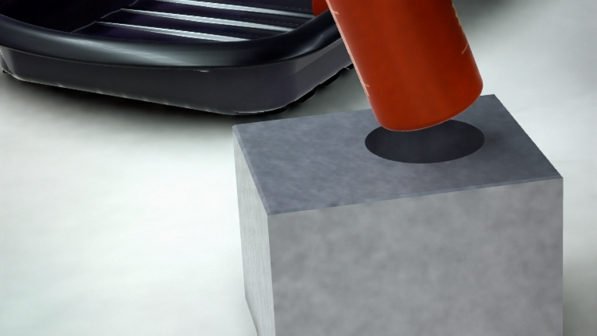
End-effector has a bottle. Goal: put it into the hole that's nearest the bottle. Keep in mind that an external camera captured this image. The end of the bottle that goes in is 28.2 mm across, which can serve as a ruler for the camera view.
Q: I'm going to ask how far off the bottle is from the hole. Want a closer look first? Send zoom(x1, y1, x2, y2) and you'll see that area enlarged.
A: zoom(310, 0, 580, 270)
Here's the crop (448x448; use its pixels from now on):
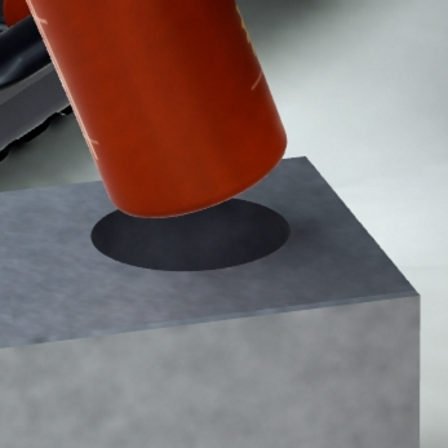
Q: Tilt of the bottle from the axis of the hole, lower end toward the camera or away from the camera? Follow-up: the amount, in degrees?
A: Away, 3°
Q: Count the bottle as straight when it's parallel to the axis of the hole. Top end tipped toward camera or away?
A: toward
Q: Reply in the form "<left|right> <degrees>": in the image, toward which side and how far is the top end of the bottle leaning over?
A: left 18
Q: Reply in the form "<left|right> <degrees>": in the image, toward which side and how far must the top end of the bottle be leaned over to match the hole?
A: right 18
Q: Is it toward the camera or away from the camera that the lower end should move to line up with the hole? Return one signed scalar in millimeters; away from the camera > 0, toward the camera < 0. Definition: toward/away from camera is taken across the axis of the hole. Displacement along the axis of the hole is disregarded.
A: 1
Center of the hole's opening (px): (190, 232)
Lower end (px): (203, 176)
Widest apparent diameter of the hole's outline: 200 px
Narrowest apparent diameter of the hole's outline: 76 px
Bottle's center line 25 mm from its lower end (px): (145, 31)
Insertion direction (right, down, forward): [0.06, 0.92, 0.39]
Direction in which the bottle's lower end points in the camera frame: [0.37, 0.84, 0.40]
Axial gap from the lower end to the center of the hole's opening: 9 mm
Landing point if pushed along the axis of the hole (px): (205, 233)
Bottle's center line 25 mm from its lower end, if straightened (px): (198, 17)
